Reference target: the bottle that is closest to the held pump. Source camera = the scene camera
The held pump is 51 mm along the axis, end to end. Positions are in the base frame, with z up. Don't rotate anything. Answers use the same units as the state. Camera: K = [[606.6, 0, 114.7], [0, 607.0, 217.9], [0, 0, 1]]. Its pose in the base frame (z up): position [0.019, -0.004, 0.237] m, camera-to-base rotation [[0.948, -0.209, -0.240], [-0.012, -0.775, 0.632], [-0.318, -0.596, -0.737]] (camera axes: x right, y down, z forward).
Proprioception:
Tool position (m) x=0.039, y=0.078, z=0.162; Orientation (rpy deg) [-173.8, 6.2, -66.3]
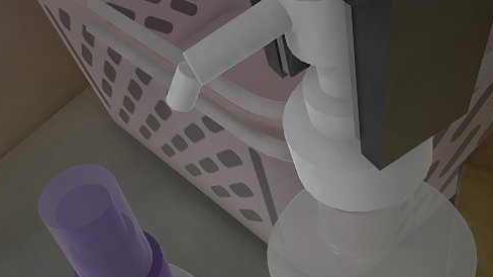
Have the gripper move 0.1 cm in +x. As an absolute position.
x=0.040, y=0.078, z=0.162
